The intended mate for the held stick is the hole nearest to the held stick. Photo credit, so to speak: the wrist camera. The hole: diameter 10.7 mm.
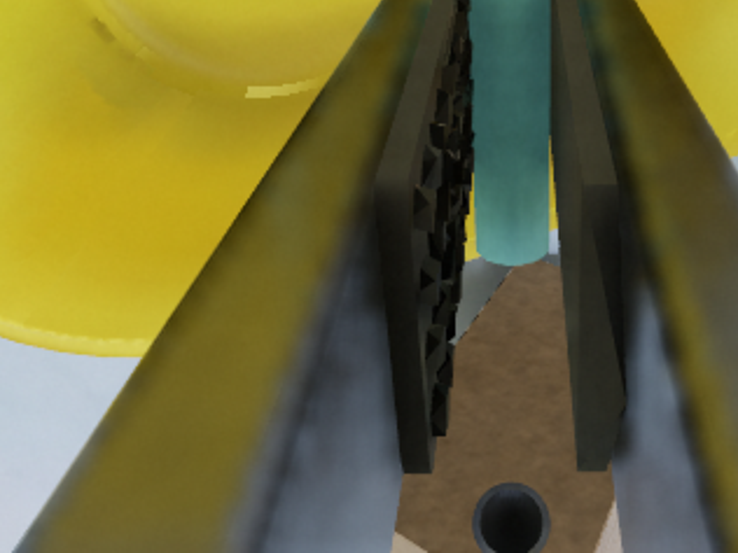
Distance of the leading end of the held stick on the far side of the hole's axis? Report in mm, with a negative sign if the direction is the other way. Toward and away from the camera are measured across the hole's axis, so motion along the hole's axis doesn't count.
-8.7

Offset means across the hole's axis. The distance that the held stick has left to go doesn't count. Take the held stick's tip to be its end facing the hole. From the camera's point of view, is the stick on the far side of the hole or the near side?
The near side

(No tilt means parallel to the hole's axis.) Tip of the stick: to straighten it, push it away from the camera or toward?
Away

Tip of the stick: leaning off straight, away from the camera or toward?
Toward

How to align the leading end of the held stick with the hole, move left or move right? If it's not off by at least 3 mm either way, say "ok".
ok

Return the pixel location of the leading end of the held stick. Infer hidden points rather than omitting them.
[512, 249]

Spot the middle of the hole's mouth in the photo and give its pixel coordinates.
[511, 521]

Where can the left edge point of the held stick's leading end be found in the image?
[475, 249]

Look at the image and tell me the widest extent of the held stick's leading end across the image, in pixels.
74 px

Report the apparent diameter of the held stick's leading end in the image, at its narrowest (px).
35 px

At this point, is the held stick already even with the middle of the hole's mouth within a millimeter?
No

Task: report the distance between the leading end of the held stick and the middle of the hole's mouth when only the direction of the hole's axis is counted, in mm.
65.1 mm
